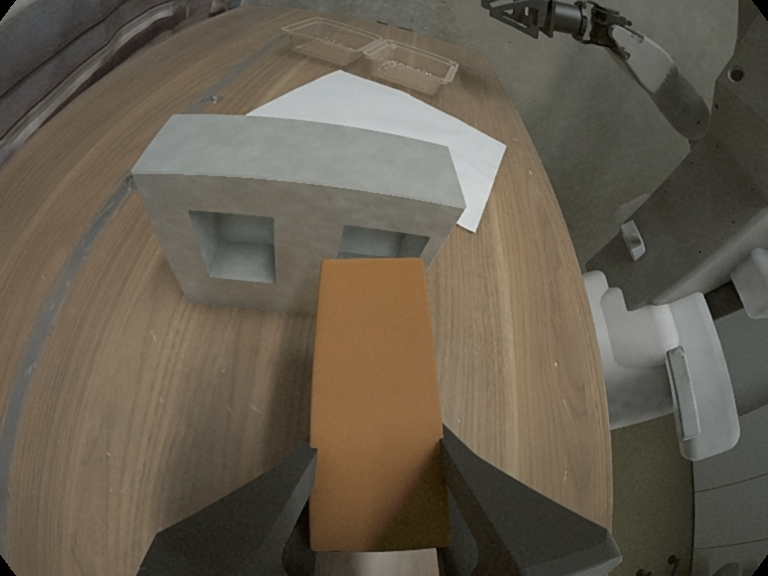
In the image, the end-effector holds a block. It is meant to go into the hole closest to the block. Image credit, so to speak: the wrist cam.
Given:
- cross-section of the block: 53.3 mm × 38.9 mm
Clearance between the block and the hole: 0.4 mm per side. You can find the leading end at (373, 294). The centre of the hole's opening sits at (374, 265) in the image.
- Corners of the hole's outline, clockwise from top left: (344, 224), (430, 236), (397, 295), (329, 288)
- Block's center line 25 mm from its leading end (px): (374, 346)
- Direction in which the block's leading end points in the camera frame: [-0.04, -0.83, 0.56]
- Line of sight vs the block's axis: 57.1°
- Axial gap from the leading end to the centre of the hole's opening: 22.2 mm
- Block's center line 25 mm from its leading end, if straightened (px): (374, 347)
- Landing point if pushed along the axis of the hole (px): (372, 254)
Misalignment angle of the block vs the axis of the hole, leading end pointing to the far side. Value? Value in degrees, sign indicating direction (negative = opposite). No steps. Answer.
2.9
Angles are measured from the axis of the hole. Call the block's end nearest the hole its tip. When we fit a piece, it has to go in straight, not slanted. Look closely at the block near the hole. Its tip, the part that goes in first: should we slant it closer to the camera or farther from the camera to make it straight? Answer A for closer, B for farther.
A
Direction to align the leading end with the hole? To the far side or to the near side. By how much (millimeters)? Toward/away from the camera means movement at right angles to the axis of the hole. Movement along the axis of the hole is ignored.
9.0 mm to the far side
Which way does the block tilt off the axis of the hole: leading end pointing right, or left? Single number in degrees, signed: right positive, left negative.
0.1
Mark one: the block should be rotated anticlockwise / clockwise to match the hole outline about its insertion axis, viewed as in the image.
clockwise
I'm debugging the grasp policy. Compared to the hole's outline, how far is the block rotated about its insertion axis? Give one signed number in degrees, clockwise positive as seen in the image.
-13.6°
